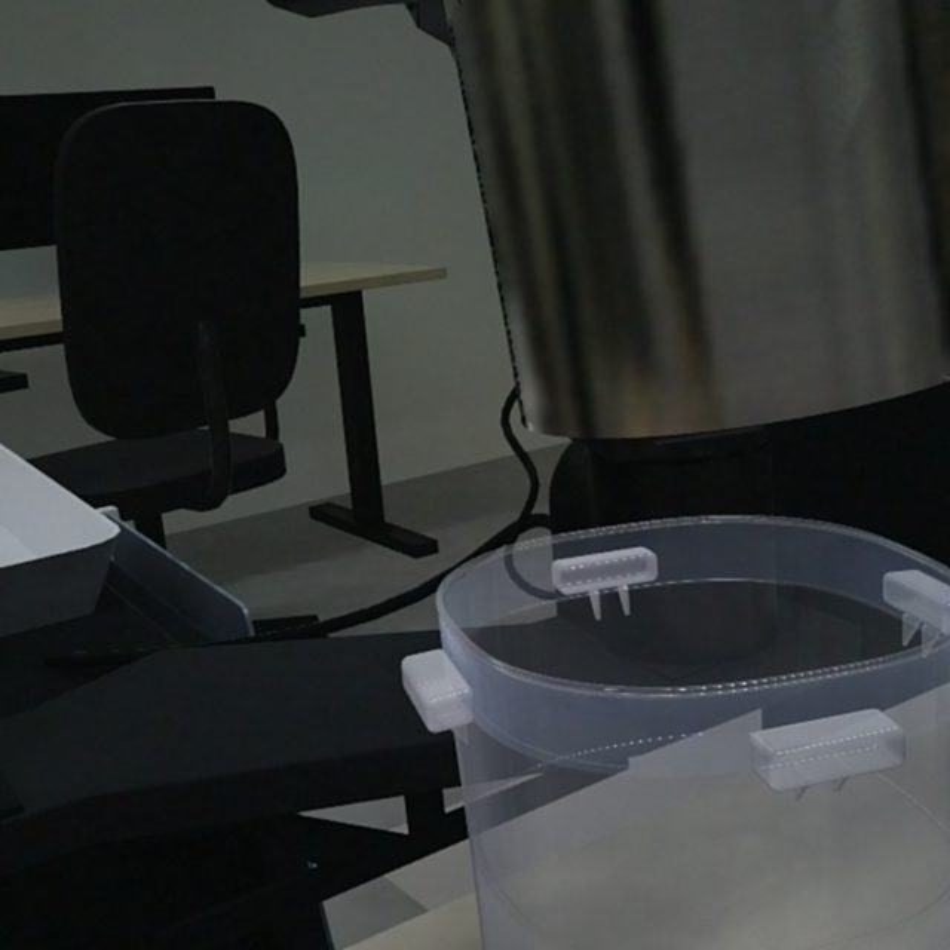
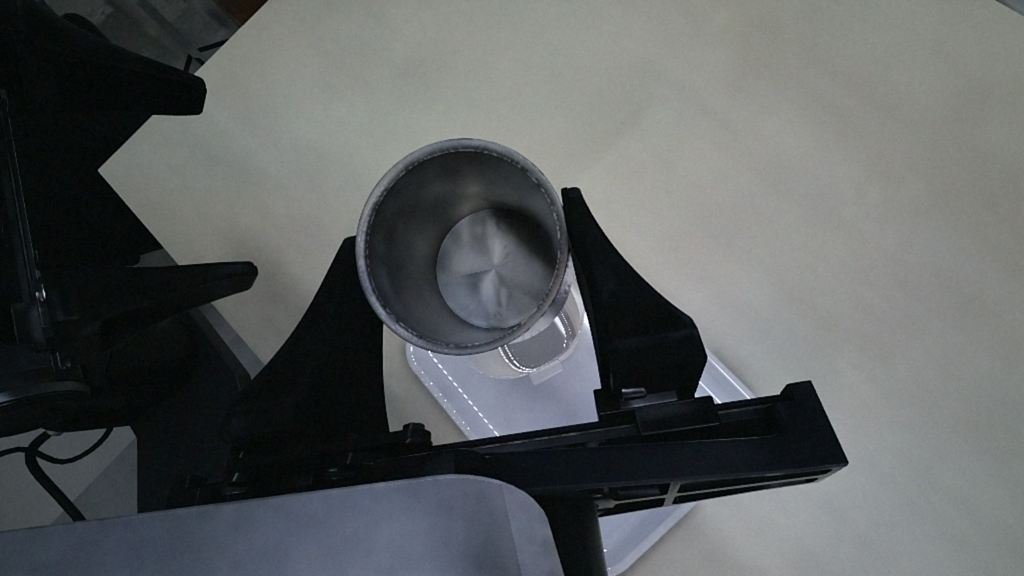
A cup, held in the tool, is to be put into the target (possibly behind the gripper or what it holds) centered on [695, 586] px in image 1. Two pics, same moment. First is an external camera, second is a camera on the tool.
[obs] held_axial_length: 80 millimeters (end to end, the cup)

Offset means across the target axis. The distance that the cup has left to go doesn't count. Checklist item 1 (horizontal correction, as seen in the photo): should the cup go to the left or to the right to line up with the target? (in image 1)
Left

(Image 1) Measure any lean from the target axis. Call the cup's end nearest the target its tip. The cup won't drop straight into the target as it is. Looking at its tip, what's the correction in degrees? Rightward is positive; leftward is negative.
-6°

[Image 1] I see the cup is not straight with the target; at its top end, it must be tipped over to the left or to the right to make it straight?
It must be tipped to the right.

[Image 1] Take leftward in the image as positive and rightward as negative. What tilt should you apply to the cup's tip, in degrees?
6°
